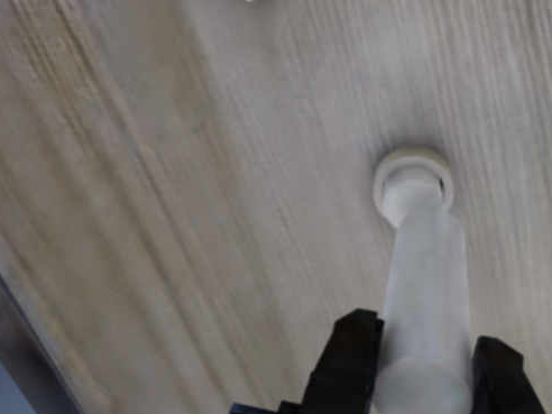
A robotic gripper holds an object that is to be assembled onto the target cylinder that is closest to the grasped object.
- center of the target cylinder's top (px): [412, 206]
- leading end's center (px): [430, 237]
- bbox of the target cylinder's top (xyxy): [382, 179, 443, 232]
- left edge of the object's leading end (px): [396, 237]
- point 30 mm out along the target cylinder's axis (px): [413, 238]
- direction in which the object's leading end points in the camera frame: [0.15, -0.37, 0.92]
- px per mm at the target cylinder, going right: 2.1
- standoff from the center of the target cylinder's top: 24 mm
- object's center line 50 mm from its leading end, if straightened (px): [436, 310]
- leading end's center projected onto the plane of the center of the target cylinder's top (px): [428, 211]
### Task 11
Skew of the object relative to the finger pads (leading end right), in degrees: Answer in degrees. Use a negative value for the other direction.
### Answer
1
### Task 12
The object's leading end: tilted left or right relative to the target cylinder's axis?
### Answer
right
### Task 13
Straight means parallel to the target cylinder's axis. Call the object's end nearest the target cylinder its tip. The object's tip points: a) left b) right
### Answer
b
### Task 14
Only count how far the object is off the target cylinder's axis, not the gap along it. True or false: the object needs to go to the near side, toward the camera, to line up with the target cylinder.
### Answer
True
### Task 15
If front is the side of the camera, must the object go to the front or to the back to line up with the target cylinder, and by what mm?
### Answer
To the front, 3 mm.
